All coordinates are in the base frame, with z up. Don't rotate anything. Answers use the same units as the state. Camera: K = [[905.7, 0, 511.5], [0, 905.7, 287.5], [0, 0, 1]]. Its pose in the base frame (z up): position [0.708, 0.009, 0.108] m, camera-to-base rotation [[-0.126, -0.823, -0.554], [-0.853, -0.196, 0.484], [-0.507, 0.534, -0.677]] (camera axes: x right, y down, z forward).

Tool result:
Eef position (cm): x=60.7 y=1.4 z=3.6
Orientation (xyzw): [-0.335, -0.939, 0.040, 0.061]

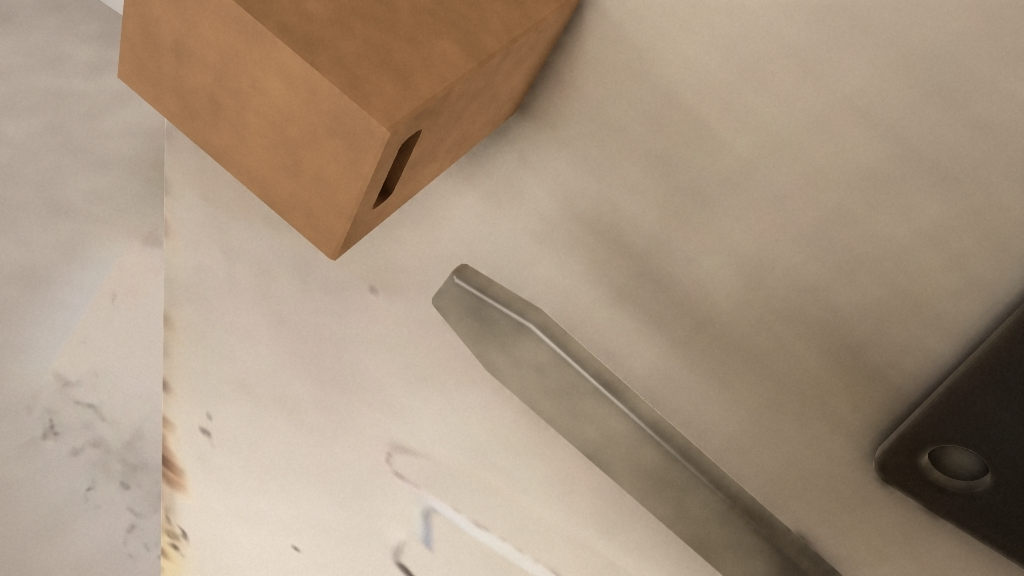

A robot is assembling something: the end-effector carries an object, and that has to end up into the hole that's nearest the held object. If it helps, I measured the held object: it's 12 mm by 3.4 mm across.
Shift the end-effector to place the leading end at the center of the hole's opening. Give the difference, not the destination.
x=1.2 y=0.6 z=-0.3
